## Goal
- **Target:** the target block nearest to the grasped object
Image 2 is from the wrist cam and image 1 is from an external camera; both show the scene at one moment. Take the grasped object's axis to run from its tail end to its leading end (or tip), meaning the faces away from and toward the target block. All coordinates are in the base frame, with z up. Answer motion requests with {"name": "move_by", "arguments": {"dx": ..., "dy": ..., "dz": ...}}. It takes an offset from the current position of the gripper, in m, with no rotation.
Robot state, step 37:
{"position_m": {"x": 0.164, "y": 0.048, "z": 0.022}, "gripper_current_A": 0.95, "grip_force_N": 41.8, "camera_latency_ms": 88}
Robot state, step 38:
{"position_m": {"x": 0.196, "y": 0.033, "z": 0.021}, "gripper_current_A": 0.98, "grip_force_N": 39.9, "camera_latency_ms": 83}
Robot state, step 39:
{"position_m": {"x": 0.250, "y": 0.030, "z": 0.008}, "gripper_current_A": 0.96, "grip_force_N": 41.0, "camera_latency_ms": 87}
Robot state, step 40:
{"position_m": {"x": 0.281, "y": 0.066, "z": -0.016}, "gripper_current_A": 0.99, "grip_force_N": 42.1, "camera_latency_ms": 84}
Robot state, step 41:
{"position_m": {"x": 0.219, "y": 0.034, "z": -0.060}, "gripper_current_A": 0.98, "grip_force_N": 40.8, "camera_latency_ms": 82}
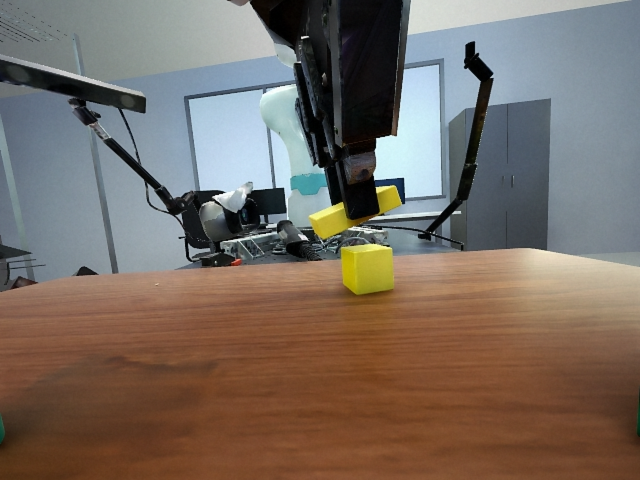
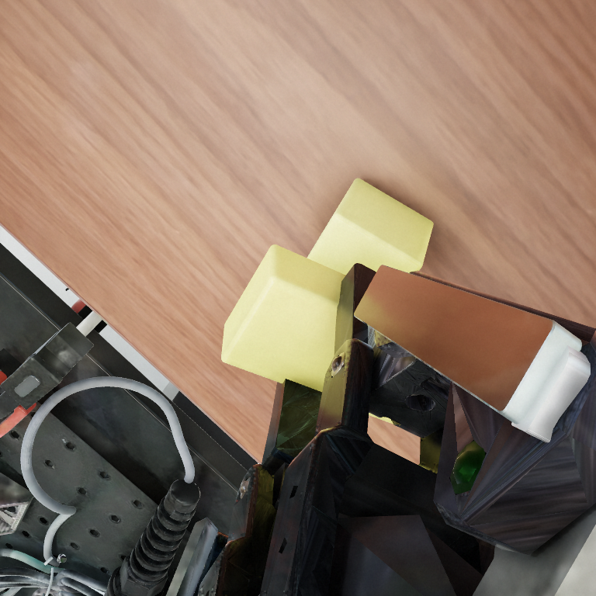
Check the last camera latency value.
82 ms
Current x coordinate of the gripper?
0.219 m
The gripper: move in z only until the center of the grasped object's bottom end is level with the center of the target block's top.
{"name": "move_by", "arguments": {"dx": 0.000, "dy": 0.000, "dz": -0.020}}
